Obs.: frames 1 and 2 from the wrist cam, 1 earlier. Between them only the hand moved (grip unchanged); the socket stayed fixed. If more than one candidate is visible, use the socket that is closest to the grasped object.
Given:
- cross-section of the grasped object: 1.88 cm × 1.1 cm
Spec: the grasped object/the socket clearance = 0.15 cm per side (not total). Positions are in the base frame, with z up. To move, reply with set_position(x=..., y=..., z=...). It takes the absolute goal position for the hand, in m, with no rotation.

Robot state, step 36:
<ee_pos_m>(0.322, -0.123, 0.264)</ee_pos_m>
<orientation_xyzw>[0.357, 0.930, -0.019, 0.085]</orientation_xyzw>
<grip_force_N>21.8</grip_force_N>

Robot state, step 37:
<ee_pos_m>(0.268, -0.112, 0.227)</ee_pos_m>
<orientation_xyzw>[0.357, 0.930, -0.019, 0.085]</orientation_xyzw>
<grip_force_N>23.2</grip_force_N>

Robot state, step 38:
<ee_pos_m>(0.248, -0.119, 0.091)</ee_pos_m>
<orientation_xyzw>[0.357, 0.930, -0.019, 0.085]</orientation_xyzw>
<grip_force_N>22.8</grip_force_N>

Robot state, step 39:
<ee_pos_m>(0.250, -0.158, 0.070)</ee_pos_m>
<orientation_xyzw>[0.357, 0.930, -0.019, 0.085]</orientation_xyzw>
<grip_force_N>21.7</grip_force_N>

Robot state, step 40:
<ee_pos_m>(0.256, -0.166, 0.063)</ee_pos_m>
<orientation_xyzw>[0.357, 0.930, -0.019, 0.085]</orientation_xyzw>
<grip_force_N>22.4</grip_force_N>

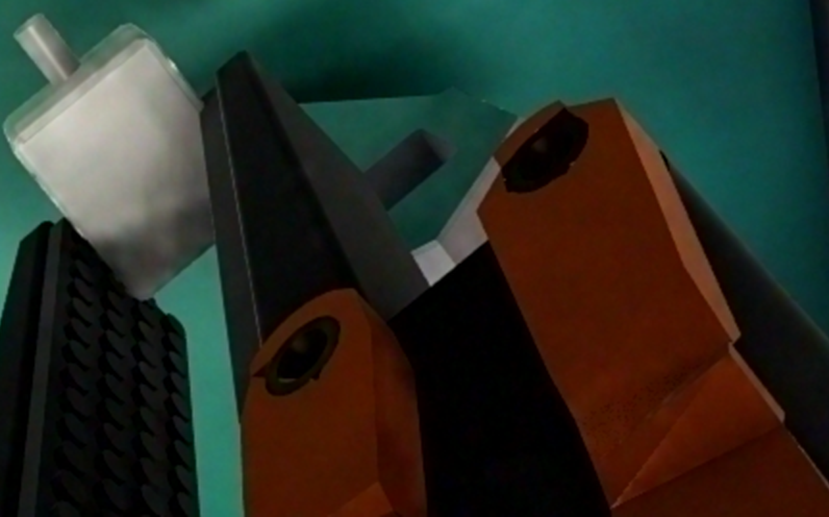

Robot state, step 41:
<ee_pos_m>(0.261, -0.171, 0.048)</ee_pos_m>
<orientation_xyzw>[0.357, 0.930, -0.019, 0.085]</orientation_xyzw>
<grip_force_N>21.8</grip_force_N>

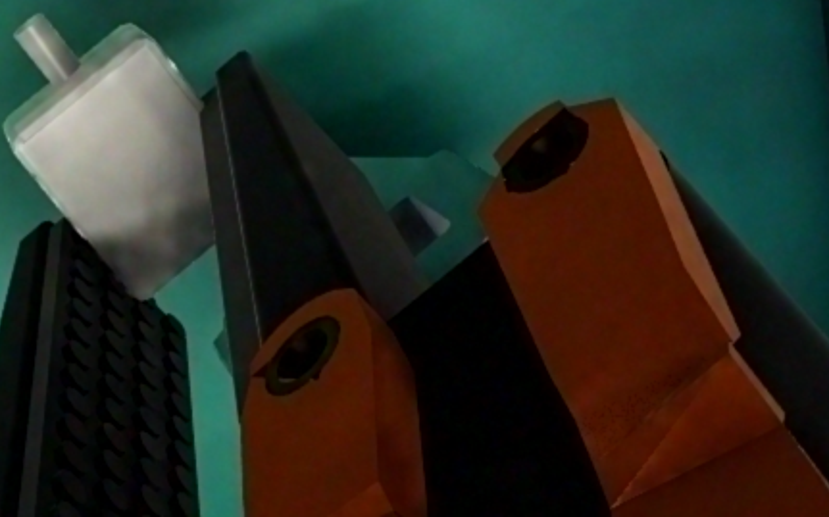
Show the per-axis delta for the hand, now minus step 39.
(0.011, -0.013, -0.022)
